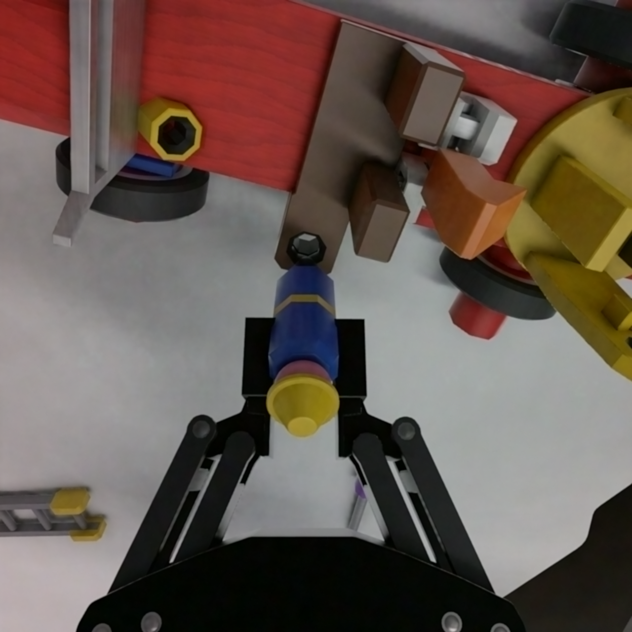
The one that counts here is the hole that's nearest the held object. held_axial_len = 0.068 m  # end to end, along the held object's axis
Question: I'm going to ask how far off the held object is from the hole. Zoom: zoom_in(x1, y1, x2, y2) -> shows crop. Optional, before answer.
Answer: zoom_in(230, 210, 350, 330)
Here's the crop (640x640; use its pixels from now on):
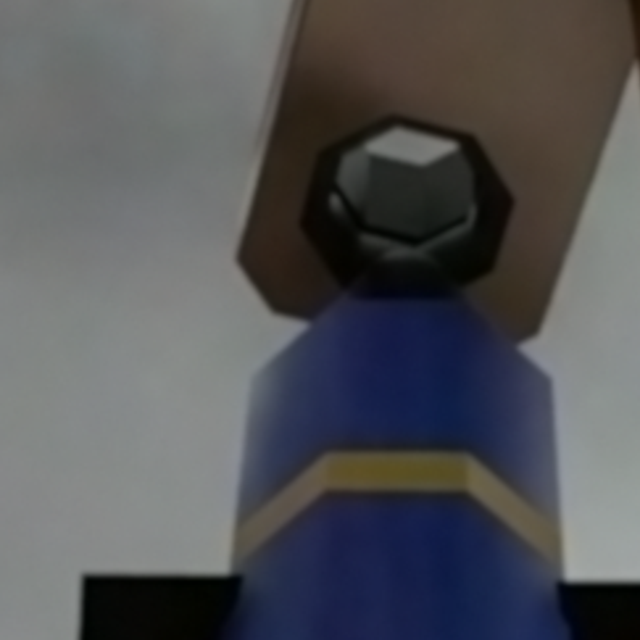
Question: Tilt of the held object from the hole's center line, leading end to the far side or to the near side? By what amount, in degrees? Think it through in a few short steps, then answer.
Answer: Leading end at (405, 281)
30 mm back along its center line: (398, 578)
If it were straight, that would be at (396, 580)
The difference has a component of 1.1 px to the near side
At about 16.44 px/mm, that's 1.1 / 16.44 = 0.1 mm
Its rear end leans asin(0.1 / 30) = 0° that way
Answer: 0 degrees
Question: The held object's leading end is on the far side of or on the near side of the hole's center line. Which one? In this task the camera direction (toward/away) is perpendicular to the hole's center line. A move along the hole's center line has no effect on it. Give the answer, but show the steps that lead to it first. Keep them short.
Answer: Leading end at (405, 281), hole at (406, 213)
Gap along the axis ≈ 2.4 mm
Pushed straight in, it lands at (406, 261)
Its miss has a component of 48.6 px to the far side
Scale that way ≈ 15.02 px/mm
Offset = 48.6 / 15.02 = 3.2 mm
Answer: Far side
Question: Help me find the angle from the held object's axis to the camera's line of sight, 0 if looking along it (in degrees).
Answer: 29
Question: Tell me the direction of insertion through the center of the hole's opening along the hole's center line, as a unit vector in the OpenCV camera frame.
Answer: [0.00, -0.58, 0.82]
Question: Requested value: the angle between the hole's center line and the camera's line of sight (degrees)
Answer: 28
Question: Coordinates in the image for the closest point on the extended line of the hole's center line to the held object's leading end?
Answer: (406, 233)
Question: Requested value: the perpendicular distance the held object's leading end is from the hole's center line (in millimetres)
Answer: 3.2
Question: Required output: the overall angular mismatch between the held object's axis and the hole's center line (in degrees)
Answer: 0
